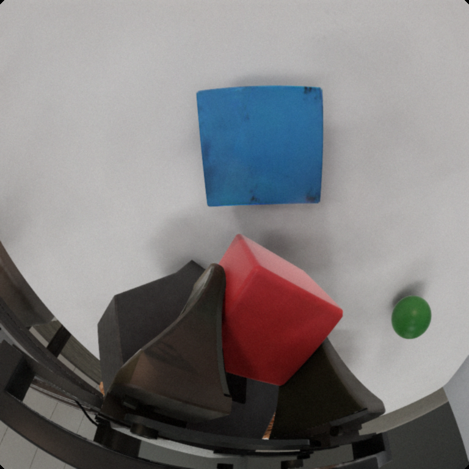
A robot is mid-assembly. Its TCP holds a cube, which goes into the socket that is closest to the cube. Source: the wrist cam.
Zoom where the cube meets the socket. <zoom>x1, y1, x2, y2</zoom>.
<zoom>90, 150, 360, 420</zoom>
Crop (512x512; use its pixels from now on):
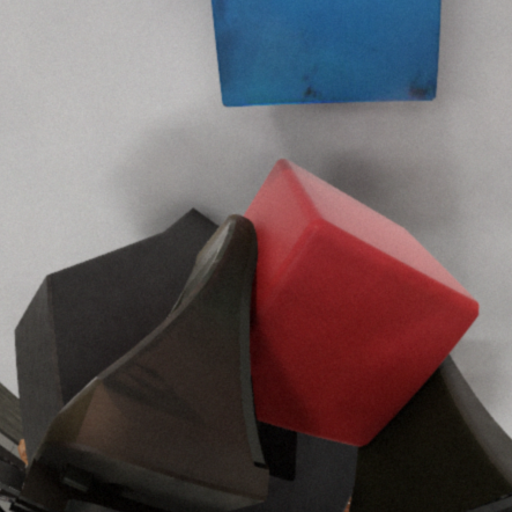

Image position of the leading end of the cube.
(273, 367)

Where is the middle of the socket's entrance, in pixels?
(237, 386)

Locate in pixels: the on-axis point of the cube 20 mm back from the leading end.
(313, 316)

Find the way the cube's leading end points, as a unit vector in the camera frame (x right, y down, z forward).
[-0.53, 0.84, 0.15]

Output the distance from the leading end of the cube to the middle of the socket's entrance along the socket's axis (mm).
19

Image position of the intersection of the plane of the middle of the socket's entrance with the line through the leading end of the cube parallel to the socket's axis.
(233, 390)

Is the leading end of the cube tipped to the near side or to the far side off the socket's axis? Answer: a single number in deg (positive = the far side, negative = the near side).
-8.1

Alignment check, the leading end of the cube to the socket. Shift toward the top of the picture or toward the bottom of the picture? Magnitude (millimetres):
0 mm

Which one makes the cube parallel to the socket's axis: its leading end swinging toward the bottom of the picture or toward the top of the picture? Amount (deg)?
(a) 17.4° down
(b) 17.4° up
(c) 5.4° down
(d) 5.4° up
b

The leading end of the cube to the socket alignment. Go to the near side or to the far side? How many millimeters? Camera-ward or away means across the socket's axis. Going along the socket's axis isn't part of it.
2 mm to the far side

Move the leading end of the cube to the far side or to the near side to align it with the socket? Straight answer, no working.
far side
